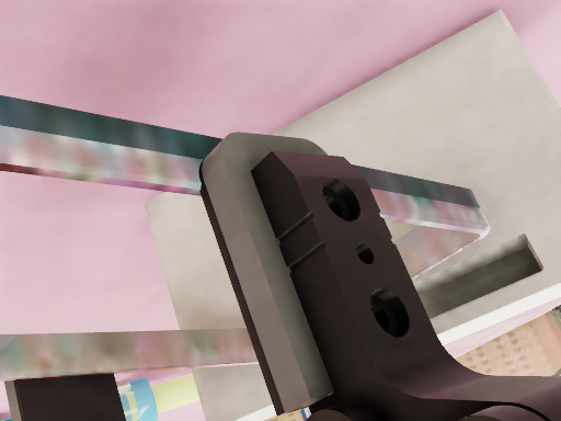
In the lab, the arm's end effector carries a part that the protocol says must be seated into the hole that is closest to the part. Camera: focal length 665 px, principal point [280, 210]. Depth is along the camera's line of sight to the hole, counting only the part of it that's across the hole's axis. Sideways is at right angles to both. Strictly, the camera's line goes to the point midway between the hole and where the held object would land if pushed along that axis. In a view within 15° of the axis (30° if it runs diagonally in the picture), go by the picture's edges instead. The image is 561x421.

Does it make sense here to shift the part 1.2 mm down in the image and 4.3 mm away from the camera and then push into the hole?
Not yet. That move goes the wrong way. Swing the part's tail end 16 degrees up in the image and 21 degrees toward the camera, pivoting on its leading end. Shift the part 1.2 mm down in the image and 4.3 mm toward the camera. Then push it straight in.
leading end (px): [363, 288]
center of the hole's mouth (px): [397, 311]
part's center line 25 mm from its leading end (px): [288, 284]
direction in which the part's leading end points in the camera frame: [0.74, 0.11, 0.66]
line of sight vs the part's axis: 41 degrees

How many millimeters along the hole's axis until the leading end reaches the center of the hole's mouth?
Hard to tell when looking along the axis: about 11 to 31 mm. A look from the side would help.
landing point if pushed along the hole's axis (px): [386, 300]
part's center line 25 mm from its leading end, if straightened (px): [330, 271]
